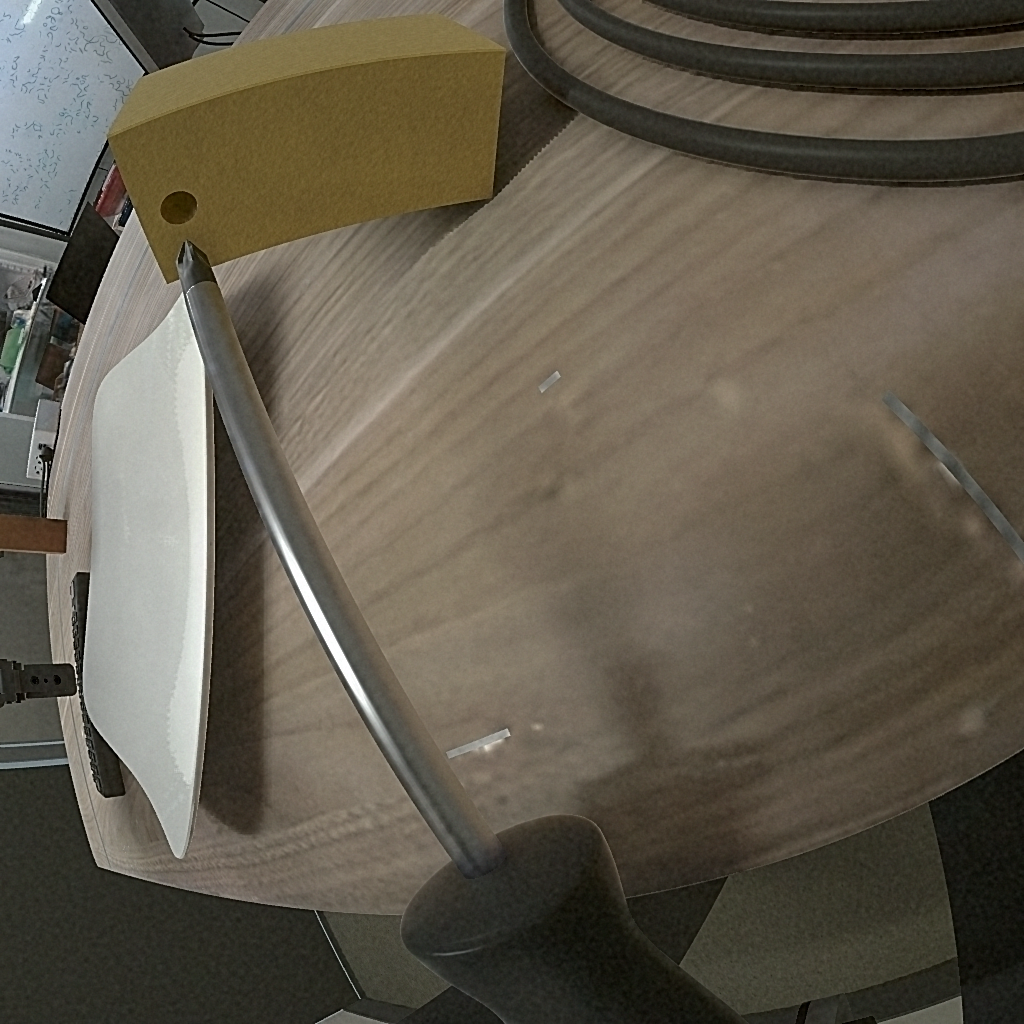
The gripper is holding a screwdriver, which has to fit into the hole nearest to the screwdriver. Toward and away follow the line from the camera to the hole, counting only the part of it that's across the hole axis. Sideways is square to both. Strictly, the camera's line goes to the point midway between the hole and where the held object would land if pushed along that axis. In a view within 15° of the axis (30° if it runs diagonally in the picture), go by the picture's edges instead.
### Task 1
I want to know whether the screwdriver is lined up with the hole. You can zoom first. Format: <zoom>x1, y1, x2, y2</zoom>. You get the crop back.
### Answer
<zoom>110, 150, 290, 330</zoom>
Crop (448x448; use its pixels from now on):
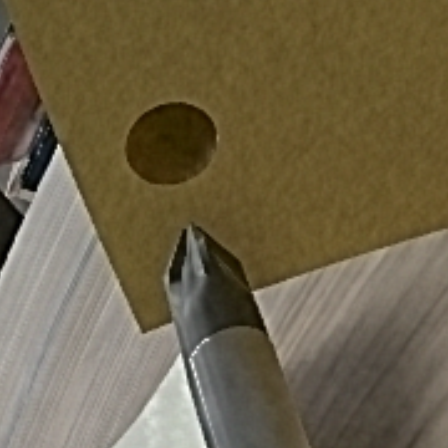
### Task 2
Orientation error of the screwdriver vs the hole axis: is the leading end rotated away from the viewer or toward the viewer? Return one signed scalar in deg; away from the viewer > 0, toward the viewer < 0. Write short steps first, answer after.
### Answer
Leading end at x=190, y=229
10 mm back along its center line: x=215, y=313
If it were straight, that would be at x=187, y=304
The difference has a component of 12.6 px away from the viewer
At about 12.19 px/mm, that's 12.6 / 12.19 = 1.0 mm
Its tail end leans asin(1.0 / 10) = 6° that way, so its leading end points toward the viewer
Answer: -6
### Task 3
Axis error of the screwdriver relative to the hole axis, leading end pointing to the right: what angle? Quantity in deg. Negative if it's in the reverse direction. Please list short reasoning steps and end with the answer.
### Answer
Leading end at x=190, y=229
10 mm back along its center line: x=215, y=313
If it were straight, that would be at x=187, y=304
The difference has a component of 29.0 px to the right
At about 14.23 px/mm, that's 29.0 / 14.23 = 2.0 mm
Its tail end leans asin(2.0 / 10) = 12° that way, so its leading end points to the left
Answer: -12
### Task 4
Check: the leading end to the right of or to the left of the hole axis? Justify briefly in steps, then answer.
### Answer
Leading end at x=190, y=229, hole at x=171, y=144
Gap along the axis ≈ 5.1 mm
Pushed straight in, it lands at x=192, y=196
Its miss has a component of 26.2 px to the right
Scale that way ≈ 12.93 px/mm
Offset = 26.2 / 12.93 = 2.0 mm
Answer: Right
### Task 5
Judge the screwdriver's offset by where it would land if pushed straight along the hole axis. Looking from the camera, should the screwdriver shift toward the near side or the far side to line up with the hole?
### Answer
Near side
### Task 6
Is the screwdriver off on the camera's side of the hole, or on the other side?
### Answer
the other side
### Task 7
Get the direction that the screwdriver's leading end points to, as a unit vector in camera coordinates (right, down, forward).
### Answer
[-0.51, -0.84, 0.17]
